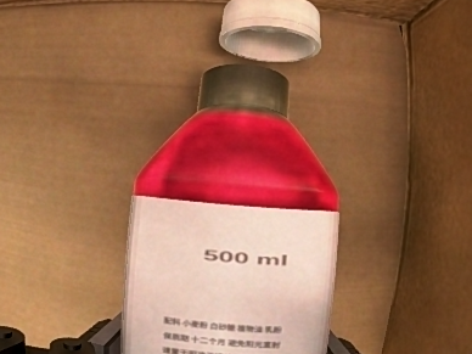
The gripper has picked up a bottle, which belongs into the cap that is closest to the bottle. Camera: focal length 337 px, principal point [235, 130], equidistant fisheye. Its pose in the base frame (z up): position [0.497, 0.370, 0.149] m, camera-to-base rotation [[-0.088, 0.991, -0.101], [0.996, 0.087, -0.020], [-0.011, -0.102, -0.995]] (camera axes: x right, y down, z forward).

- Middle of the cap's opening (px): [269, 46]
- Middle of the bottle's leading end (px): [245, 84]
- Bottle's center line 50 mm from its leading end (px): [234, 212]
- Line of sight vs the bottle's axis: 67°
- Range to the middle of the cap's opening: 14.1 cm
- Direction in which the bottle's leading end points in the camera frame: [0.08, -0.96, 0.27]
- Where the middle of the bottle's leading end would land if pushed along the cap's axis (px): [248, 43]

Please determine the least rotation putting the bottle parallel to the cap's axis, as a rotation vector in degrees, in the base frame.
[0, 10, 0]

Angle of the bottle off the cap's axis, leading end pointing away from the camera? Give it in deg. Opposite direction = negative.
10

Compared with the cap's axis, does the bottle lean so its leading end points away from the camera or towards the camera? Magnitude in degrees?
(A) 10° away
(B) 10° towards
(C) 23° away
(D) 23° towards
A

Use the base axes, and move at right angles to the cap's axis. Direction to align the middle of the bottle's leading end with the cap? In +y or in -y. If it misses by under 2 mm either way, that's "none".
+y

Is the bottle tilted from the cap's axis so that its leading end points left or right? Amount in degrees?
Left, 1°

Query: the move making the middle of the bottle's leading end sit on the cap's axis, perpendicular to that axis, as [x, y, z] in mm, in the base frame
[0.0, 8.8, -1.7]
